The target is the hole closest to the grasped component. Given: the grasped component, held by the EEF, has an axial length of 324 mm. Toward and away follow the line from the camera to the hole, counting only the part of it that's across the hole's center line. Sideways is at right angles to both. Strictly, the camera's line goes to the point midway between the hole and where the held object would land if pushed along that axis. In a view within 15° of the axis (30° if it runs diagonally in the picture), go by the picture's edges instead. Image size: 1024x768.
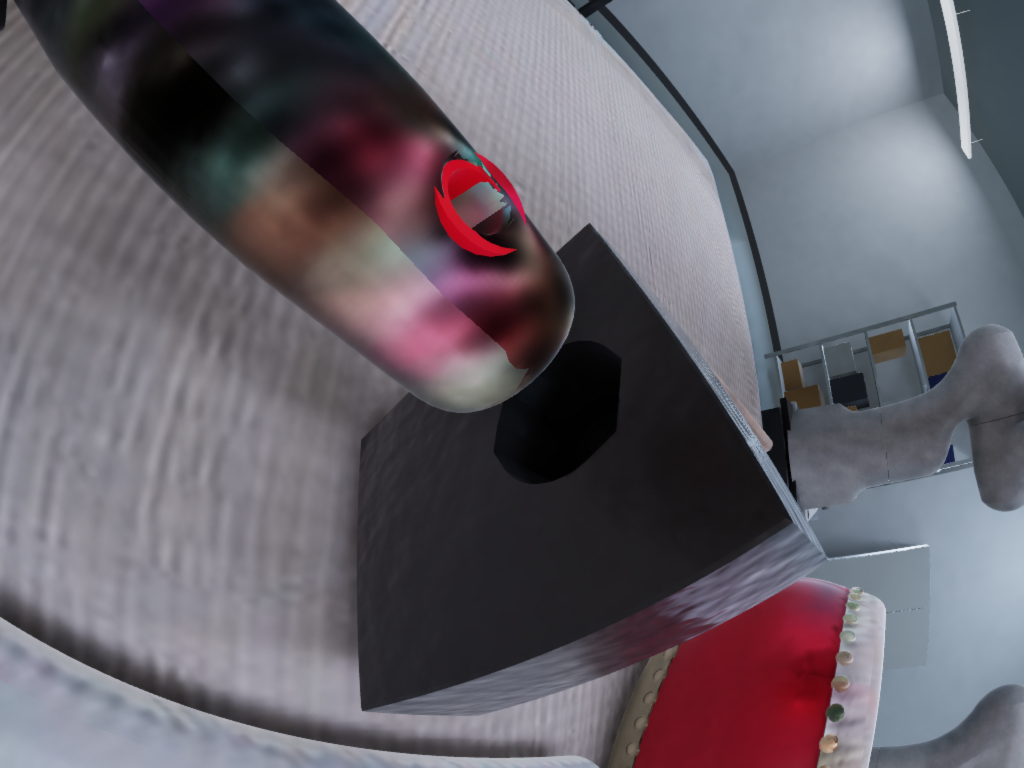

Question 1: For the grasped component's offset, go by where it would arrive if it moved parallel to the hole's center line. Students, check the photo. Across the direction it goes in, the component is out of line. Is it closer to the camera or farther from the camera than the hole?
Closer

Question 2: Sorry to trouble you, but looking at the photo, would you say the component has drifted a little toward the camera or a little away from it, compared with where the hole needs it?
toward

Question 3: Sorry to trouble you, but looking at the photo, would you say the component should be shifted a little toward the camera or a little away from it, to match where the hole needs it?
away

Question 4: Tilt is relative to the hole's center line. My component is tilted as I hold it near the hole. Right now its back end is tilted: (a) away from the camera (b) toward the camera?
a

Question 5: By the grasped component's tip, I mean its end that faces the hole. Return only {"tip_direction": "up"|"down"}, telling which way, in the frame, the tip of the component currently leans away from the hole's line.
{"tip_direction": "down"}

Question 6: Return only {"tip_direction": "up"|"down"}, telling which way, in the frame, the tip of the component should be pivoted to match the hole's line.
{"tip_direction": "up"}

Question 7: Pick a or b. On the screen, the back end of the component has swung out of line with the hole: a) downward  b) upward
b
